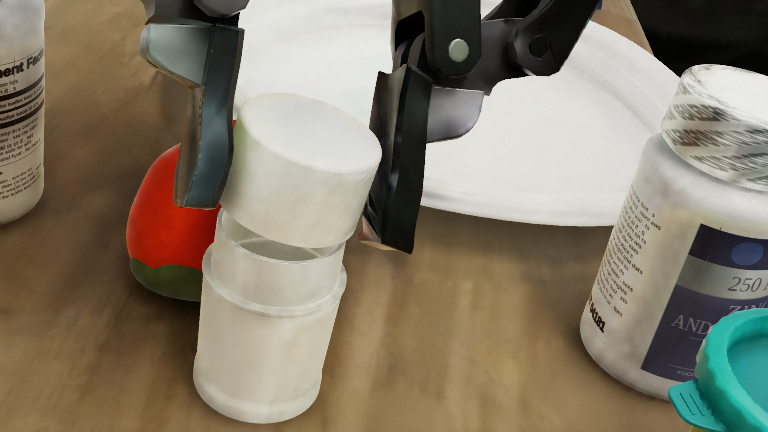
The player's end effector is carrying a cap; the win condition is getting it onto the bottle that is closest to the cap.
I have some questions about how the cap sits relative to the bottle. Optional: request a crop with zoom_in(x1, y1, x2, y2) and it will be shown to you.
zoom_in(130, 60, 360, 290)
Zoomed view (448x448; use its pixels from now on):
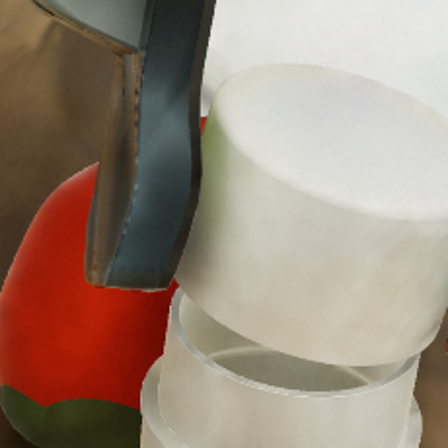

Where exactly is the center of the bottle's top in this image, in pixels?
(297, 320)

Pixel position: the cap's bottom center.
(304, 279)

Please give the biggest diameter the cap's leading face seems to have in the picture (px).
288 px

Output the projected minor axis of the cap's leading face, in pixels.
144 px

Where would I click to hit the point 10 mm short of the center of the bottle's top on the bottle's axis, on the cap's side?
(308, 246)

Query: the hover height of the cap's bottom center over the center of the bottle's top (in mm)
5.3 mm

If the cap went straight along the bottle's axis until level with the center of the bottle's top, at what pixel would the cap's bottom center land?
(298, 318)

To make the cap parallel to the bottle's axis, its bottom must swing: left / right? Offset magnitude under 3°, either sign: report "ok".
right

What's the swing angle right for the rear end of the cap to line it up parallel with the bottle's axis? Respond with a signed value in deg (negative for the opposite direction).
-9
